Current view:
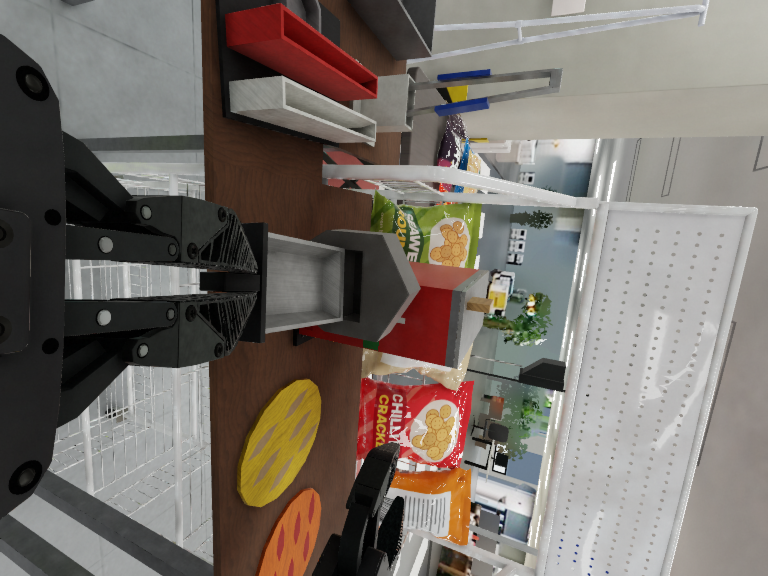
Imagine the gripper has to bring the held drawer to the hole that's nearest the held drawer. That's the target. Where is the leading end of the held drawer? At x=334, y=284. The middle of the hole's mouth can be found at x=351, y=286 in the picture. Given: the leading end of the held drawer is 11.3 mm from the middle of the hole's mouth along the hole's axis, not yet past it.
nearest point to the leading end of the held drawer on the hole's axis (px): x=344, y=288
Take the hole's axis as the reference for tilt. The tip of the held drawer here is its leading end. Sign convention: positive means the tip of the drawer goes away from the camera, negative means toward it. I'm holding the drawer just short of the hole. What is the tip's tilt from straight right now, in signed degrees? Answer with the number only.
4
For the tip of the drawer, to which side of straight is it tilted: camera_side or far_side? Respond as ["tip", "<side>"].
["tip", "far_side"]
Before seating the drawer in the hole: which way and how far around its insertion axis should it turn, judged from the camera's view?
clockwise 6°
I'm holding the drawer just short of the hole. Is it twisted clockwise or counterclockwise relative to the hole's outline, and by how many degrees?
Counterclockwise, 6 degrees.
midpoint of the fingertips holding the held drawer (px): x=248, y=282
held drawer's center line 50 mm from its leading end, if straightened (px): x=298, y=295
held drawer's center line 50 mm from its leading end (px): x=298, y=283
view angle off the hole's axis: 30°
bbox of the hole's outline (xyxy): [340, 249, 362, 322]
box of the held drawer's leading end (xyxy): [325, 248, 344, 320]
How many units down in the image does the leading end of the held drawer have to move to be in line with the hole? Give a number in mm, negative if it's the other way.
6
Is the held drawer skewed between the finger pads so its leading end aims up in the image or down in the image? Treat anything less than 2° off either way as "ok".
ok
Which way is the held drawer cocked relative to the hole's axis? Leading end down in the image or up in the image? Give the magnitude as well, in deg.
down, 9°
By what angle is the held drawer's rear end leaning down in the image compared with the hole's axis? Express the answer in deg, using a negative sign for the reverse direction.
-9
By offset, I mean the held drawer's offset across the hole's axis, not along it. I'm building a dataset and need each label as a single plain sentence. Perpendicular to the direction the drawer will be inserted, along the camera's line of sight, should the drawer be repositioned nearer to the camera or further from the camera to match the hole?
It should be repositioned nearer to the camera.
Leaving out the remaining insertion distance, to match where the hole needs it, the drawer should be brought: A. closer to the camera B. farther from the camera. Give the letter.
A
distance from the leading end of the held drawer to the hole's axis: 10 mm
